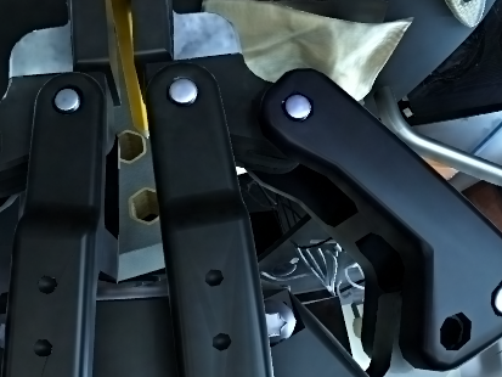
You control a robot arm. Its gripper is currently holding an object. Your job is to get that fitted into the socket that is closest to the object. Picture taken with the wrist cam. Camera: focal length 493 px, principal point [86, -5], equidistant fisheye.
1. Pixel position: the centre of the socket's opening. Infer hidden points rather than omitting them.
[128, 146]
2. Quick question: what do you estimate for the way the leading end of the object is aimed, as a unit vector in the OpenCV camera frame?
[0.16, 0.66, 0.73]
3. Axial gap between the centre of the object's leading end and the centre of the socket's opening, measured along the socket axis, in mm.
8.9 mm
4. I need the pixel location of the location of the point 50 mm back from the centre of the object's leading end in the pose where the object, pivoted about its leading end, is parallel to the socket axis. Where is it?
[130, 57]
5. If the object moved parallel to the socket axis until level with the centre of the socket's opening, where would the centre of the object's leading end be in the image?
[148, 148]
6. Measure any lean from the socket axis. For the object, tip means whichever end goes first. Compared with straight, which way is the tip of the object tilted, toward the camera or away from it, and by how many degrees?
Away from the camera, 3°
